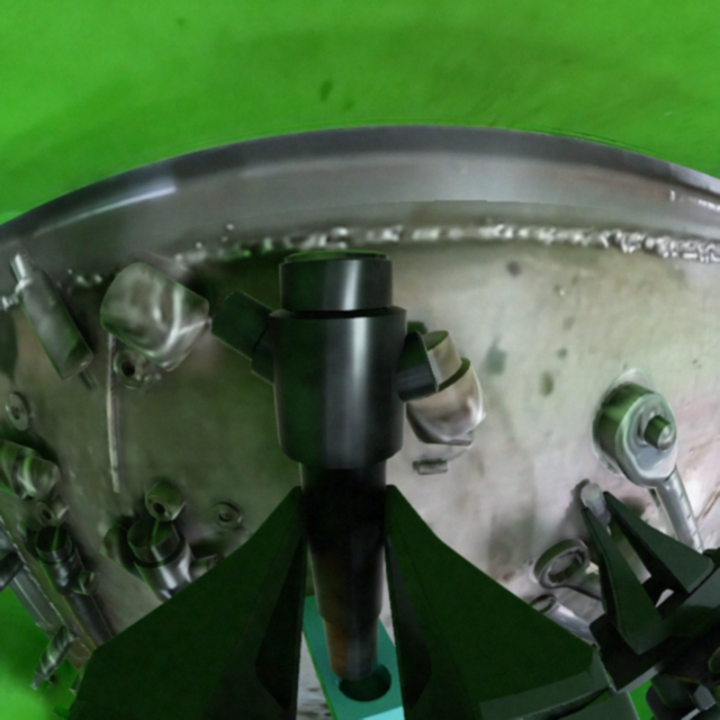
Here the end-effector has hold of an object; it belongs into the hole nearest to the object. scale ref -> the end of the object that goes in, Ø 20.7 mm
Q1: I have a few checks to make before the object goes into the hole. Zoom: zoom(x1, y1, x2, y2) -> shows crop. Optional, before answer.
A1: zoom(290, 540, 470, 720)
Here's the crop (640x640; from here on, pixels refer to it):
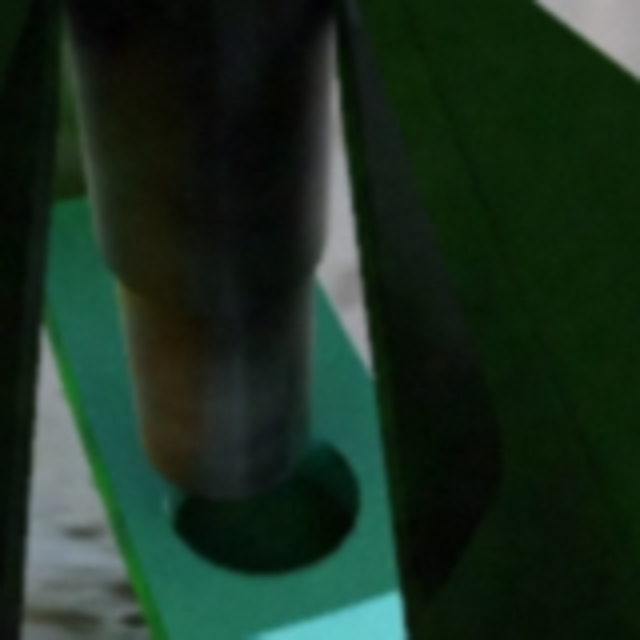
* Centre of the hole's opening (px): [263, 497]
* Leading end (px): [225, 434]
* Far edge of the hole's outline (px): [262, 422]
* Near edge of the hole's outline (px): [263, 576]
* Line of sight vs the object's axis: 29°
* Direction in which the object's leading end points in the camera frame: [0.02, 0.97, 0.23]
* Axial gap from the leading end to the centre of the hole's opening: 8.8 mm
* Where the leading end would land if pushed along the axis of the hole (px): [226, 464]
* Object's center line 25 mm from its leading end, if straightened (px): [224, 332]
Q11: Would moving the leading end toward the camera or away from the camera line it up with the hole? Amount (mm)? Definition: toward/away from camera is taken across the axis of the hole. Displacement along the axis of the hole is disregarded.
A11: 5.2 mm toward
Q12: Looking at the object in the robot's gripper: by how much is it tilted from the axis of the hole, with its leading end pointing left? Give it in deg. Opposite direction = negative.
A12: -1
